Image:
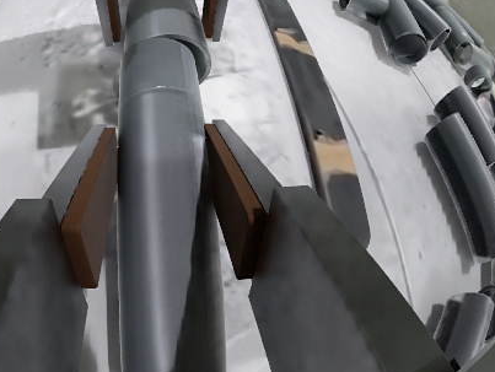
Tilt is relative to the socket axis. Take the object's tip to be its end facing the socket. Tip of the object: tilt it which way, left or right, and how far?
2° to the left
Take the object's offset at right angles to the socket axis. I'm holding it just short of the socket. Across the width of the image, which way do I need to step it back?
To the right.
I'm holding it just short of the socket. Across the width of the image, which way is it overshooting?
To the left.
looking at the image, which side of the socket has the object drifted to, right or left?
left
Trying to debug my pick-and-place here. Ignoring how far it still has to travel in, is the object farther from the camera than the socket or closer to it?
Closer
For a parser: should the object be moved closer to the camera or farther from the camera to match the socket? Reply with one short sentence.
It should be moved farther from the camera.
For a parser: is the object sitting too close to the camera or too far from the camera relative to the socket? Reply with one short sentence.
It is too close to the camera.
